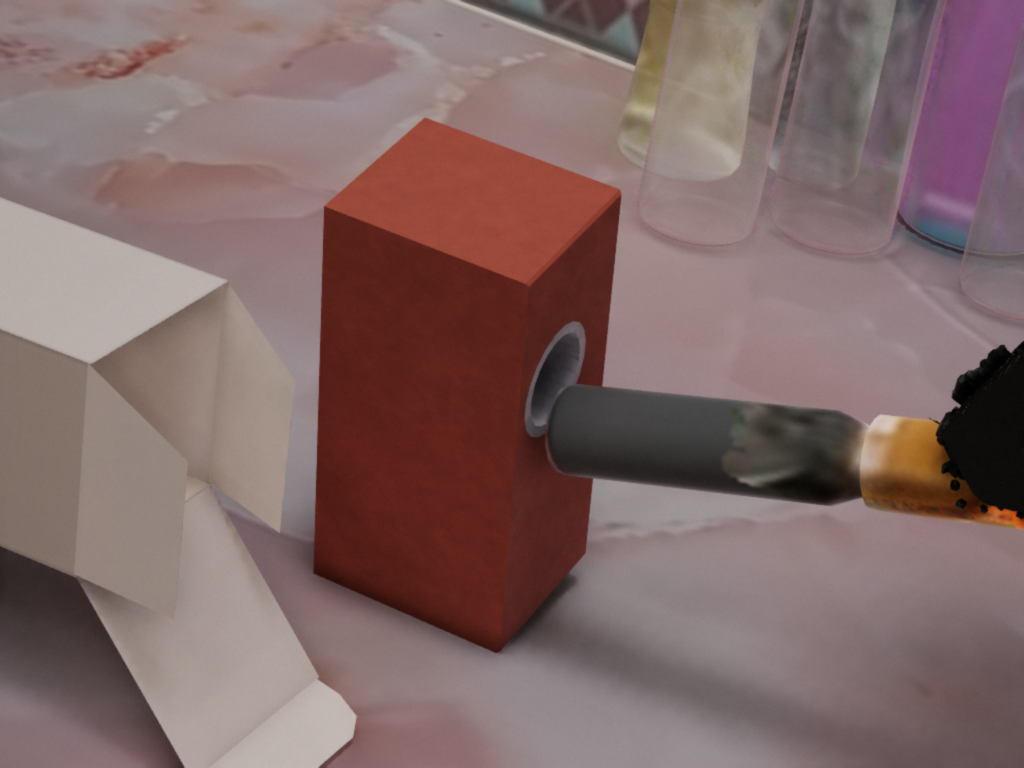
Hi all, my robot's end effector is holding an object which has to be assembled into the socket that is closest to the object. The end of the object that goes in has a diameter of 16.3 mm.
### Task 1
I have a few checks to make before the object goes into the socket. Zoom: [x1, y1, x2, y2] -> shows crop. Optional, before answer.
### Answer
[380, 280, 860, 760]
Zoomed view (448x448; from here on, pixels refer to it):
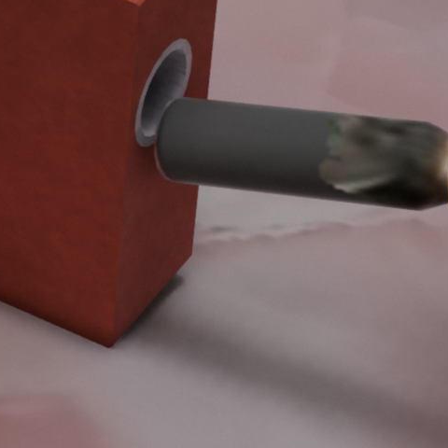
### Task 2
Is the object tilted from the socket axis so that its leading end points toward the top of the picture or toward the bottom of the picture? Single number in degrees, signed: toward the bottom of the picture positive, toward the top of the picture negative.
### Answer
14
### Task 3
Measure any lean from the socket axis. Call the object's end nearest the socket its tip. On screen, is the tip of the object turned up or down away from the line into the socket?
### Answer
down
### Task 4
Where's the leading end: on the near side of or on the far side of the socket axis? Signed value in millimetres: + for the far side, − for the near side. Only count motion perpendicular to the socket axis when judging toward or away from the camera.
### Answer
4.0
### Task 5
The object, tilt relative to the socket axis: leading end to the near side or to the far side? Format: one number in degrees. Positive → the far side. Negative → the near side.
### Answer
8
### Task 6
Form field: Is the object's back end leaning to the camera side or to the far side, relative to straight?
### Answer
The back end leans 8° to the camera side.
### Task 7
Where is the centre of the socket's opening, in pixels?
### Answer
[163, 92]
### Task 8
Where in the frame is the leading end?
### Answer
[172, 138]
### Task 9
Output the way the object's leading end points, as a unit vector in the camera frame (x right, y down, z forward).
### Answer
[-0.88, -0.09, 0.46]
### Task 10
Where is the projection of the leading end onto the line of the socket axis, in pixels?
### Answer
[180, 99]
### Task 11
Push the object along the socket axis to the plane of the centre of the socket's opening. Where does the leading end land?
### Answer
[155, 132]
